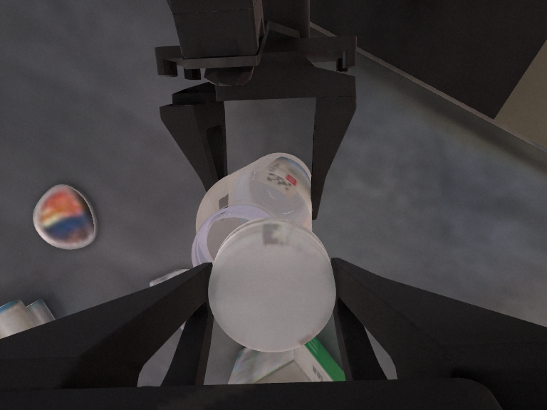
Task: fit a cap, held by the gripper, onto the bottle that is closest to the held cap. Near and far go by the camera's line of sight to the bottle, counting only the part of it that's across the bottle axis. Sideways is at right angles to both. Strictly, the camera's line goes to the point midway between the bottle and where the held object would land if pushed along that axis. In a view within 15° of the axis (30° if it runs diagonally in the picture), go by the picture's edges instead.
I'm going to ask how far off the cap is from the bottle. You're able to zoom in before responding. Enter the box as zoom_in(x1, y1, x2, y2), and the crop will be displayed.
zoom_in(150, 100, 440, 390)
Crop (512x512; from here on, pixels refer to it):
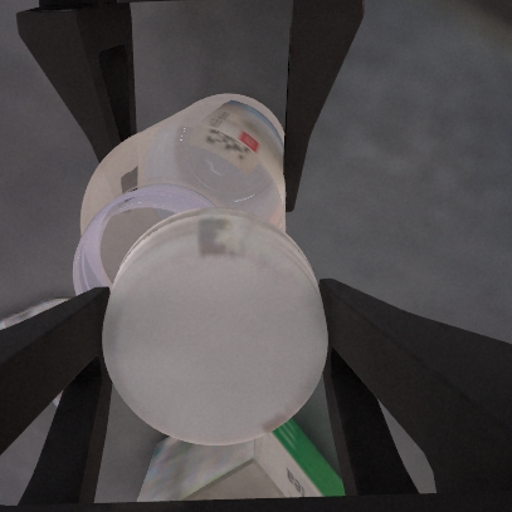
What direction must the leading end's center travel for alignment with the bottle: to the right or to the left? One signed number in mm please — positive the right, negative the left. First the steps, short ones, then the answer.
Leading end at (215, 304), bottle at (150, 279)
Gap along the axis ≈ 5.8 mm
Pushed straight on, it lands at (218, 294)
Its miss has a component of 68.4 px to the right
Scale that way ≈ 4.66 px/mm
Offset = 68.4 / 4.66 = 14.7 mm
Answer: -14.7
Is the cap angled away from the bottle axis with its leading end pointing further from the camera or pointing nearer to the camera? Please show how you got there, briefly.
Leading end at (215, 304)
20 mm back along its center line: (214, 348)
If it were straight, that would be at (202, 348)
The difference has a component of 5.1 px nearer to the camera
At about 5.28 px/mm, that's 5.1 / 5.28 = 1.0 mm
Its tail end leans asin(1.0 / 20) = 3° that way, so its leading end points further from the camera
Answer: Further
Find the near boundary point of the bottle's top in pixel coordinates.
(181, 208)
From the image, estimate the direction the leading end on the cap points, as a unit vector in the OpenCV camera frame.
[0.01, -0.20, 0.98]
